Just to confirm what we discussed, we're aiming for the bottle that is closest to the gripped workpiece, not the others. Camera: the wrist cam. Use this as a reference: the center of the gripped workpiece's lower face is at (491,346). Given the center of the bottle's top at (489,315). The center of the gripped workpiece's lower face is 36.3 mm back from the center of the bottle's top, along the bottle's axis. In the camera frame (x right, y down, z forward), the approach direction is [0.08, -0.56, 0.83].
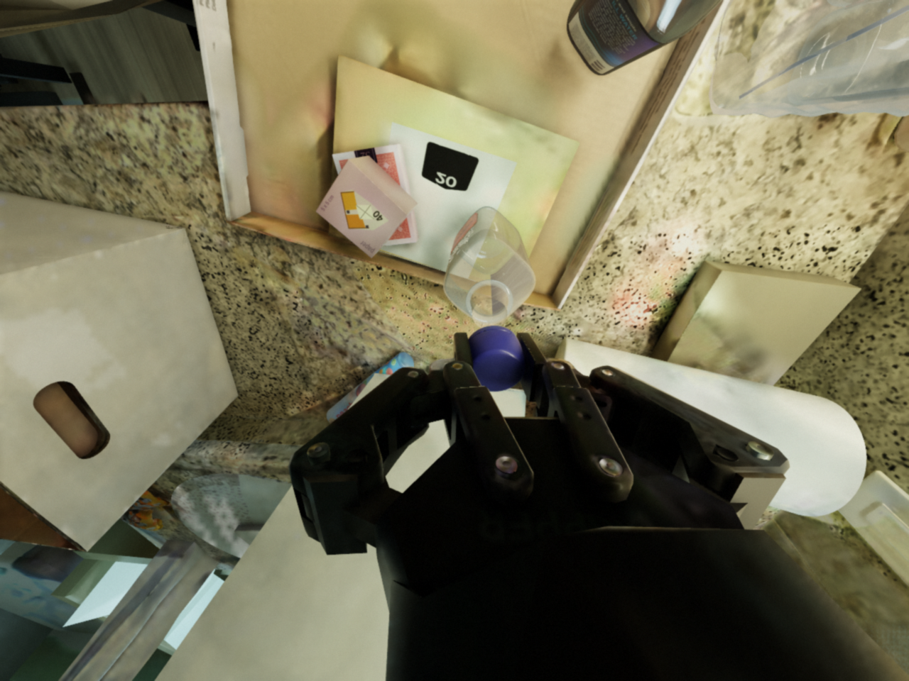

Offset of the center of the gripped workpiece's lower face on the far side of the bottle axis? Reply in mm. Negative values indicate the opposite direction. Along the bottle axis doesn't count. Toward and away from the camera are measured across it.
-0.4
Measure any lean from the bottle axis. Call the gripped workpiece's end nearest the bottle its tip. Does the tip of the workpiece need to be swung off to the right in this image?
Yes.
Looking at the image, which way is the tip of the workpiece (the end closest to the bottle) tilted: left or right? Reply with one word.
left
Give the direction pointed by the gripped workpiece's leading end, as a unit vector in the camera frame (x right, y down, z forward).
[-0.02, -0.60, 0.80]
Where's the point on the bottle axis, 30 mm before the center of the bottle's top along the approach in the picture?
(490,340)
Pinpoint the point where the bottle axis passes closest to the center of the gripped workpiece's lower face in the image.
(490,346)
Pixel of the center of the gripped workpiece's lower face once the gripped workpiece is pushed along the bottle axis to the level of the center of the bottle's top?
(490,314)
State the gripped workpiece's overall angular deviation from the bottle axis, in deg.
6.5°
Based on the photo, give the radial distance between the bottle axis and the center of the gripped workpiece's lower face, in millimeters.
0.6 mm
